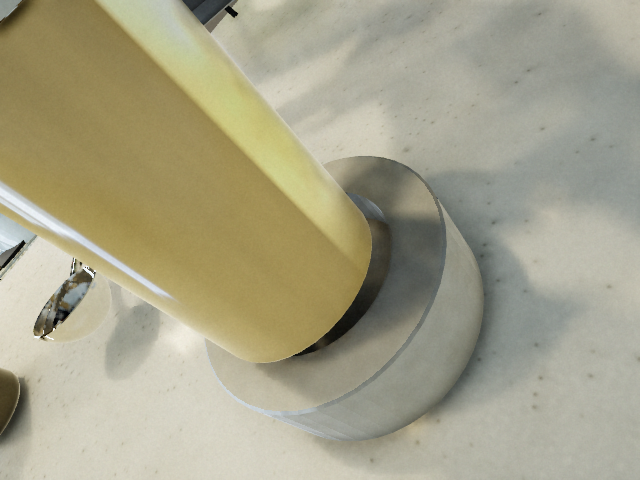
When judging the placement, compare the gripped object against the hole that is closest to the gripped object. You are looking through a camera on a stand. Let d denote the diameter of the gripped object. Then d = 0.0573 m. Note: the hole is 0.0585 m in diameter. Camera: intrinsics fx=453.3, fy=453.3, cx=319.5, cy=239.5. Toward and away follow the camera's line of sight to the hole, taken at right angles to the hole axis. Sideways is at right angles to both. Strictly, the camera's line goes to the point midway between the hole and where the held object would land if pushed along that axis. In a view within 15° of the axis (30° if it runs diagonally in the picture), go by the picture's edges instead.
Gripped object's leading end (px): (292, 275)
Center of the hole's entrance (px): (307, 267)
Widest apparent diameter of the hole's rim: 185 px
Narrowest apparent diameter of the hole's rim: 127 px
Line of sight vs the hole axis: 46.9°
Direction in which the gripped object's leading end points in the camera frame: [0.57, 0.57, 0.60]
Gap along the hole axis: 5.6 mm
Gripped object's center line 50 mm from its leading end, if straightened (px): (167, 178)
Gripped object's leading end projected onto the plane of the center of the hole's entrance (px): (302, 283)
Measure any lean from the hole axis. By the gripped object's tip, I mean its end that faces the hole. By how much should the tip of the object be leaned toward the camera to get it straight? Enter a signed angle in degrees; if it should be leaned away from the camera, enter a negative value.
-5.0°
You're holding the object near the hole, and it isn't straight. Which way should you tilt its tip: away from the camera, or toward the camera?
away
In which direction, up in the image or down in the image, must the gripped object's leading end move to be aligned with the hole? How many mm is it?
Up, 5.1 mm
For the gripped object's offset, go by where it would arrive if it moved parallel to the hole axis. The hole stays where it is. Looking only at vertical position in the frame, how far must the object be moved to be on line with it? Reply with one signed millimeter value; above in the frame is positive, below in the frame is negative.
+5.1 mm
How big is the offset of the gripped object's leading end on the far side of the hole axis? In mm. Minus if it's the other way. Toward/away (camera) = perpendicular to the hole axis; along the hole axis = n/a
-2.9
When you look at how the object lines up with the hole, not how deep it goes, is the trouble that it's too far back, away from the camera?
No
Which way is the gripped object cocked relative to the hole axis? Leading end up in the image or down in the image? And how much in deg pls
Down, 2.1°
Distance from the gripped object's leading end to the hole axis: 5.8 mm
